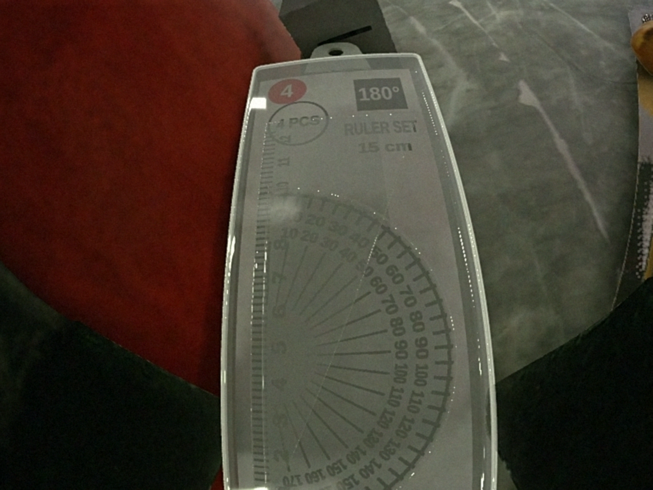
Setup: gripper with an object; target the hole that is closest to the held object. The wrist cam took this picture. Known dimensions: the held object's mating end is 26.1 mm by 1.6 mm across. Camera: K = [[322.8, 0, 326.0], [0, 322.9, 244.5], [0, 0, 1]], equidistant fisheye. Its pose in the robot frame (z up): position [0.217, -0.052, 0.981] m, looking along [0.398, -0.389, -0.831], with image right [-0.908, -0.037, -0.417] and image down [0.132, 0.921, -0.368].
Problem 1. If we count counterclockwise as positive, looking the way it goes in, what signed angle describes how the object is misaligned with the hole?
-18°
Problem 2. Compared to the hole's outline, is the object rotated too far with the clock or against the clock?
with
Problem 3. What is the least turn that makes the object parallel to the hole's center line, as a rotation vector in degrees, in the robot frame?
[2, 0, 0]
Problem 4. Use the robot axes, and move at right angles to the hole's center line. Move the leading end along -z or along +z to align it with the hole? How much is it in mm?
0.5 mm +z
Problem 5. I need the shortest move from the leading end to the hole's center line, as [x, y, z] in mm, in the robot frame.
[-4.7, -0.2, 0.5]
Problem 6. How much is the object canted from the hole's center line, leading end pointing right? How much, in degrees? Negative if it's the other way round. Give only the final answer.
0
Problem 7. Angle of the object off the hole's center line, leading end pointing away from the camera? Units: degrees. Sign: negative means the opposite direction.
-2
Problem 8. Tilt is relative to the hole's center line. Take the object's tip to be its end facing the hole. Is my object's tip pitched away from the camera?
No.
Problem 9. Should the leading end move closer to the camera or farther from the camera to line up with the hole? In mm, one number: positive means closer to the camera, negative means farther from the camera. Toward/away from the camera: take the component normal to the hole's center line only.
2.0
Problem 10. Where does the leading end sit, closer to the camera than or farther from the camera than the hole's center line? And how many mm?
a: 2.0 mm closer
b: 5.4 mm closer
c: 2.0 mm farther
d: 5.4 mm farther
c
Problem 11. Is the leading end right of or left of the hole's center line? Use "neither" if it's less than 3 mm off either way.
left
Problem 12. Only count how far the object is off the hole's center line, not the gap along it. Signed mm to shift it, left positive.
-4.3 mm
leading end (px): [335, 43]
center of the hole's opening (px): [344, 36]
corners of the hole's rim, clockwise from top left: [316, 43], [370, 24], [372, 29], [318, 48]
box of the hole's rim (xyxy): [316, 24, 372, 48]
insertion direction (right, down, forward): [-0.01, -0.91, 0.41]
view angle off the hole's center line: 29°
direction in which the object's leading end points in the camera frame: [-0.02, -0.93, 0.38]
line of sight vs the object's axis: 32°
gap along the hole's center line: 3.5 mm
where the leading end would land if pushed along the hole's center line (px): [335, 40]
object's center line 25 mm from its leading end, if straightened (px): [337, 73]
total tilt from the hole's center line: 2°
